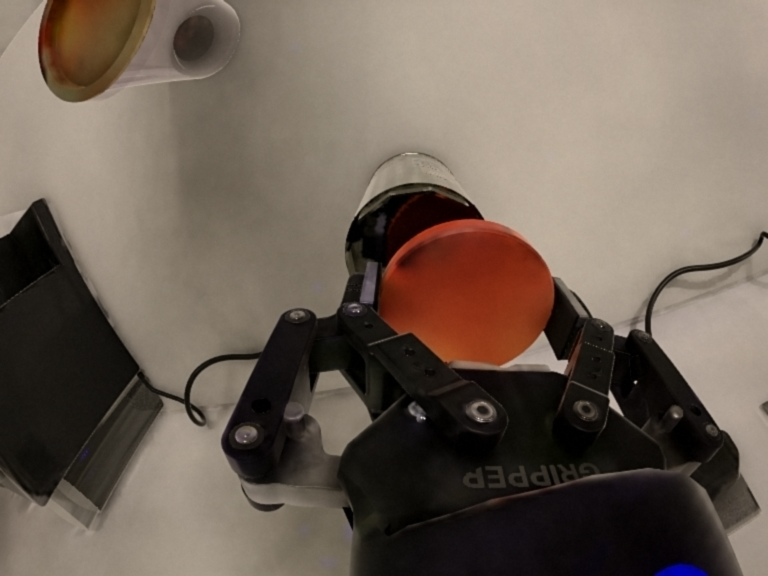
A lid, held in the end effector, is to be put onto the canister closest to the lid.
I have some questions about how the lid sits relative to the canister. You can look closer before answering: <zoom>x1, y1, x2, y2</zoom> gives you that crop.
<zoom>310, 110, 710, 510</zoom>
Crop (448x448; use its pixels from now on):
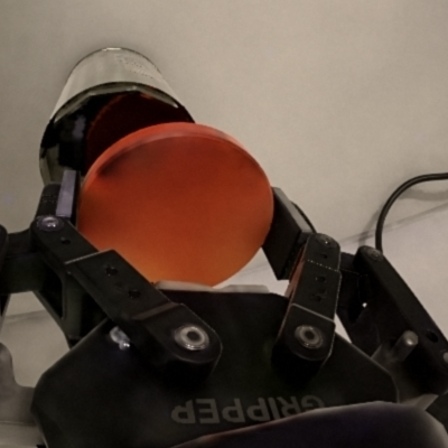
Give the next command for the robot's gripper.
Swing the lid's back end 5 deg nearer to the camera, pivoting on its leading end. Move the lid 1.68 cm to the left and 1.42 cm nearer to the camera. Then guide it straight on.
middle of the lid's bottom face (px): [173, 212]
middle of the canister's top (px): [123, 171]
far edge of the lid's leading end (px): [183, 279]
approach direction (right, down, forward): [0.05, -0.47, 0.88]
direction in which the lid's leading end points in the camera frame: [0.05, -0.55, 0.84]
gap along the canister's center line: 1.62 cm
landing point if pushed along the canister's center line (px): [168, 193]
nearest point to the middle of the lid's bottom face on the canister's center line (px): [124, 189]
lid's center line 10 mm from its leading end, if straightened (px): [177, 225]
